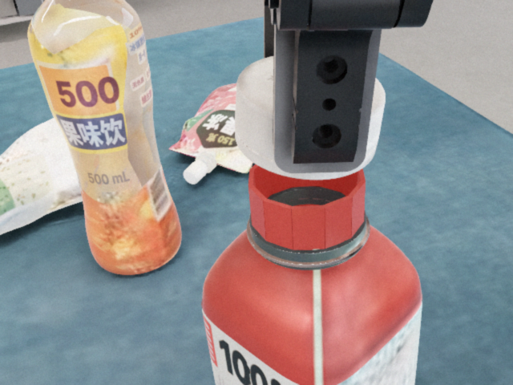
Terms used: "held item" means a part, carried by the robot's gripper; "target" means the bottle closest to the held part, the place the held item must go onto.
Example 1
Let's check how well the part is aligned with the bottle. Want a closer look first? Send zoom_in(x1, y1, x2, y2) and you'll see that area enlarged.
zoom_in(210, 40, 460, 290)
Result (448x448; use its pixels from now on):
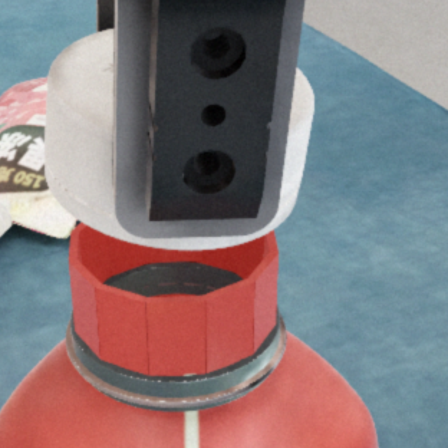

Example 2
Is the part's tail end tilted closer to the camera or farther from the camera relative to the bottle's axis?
Closer

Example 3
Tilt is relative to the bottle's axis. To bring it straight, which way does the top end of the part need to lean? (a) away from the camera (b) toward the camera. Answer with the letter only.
a

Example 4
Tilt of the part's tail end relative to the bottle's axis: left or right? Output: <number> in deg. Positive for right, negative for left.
7

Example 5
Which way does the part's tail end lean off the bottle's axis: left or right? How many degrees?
Right, 7°

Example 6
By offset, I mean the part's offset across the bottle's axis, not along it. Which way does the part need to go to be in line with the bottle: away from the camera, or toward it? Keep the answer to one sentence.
It needs to go toward the camera.

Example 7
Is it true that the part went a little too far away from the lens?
Yes
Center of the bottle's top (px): (171, 242)
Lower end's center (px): (170, 177)
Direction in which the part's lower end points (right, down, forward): [-0.06, 0.79, 0.61]
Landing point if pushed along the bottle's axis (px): (172, 236)
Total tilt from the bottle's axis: 8°
